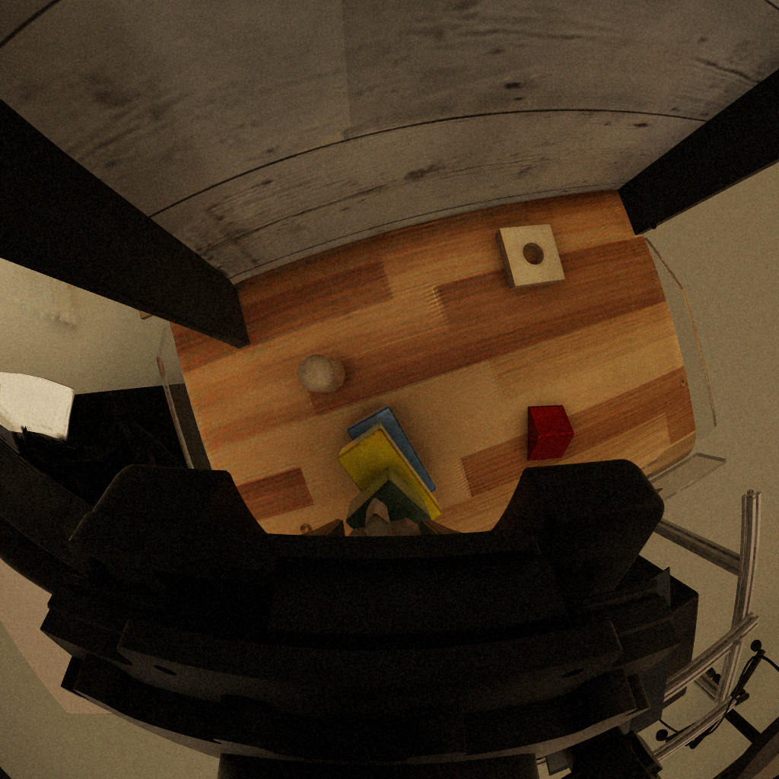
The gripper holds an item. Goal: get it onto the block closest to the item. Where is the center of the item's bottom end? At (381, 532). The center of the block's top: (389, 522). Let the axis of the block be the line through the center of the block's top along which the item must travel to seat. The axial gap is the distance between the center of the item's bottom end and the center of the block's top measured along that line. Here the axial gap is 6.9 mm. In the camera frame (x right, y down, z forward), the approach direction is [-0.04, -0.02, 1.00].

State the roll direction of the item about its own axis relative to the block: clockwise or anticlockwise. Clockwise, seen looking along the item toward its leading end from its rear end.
anticlockwise

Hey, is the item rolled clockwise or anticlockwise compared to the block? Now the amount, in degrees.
anticlockwise, 12°

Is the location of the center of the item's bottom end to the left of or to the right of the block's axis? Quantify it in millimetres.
left, 3.8 mm

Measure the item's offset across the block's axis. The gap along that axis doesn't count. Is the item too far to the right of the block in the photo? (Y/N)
N

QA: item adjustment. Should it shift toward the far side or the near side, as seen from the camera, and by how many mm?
Near side, 2.3 mm
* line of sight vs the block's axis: 21°
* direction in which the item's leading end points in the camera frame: [-0.03, 0.04, 1.00]
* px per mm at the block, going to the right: 2.2
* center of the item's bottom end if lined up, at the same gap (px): (389, 527)
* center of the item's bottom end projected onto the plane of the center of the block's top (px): (381, 527)
